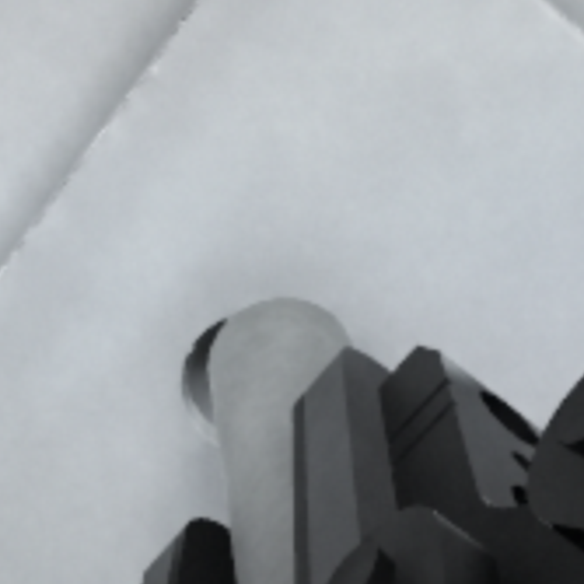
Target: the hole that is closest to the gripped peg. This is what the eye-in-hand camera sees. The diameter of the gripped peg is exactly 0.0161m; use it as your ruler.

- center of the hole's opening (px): (253, 385)
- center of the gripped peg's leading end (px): (280, 361)
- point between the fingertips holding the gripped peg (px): (333, 553)
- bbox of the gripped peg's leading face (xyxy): [208, 296, 352, 424]
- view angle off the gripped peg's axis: 29 degrees
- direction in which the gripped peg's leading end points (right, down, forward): [-0.11, -0.55, 0.83]
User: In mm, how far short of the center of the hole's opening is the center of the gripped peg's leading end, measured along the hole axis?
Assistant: Can't tell exactly from nearly end-on: roughly 9 to 26 mm. A side view would help.
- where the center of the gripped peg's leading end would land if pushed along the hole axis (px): (281, 342)
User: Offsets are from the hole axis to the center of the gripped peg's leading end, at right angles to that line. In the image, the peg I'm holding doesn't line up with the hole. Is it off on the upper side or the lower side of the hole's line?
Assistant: upper
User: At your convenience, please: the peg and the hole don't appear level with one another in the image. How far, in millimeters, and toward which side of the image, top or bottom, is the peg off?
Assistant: Toward the top, 5.3 mm
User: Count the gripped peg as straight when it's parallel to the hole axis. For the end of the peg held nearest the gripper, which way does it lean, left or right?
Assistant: right
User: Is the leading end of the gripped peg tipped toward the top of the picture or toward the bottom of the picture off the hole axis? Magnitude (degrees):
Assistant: 18 degrees up
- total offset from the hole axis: 6.3 mm
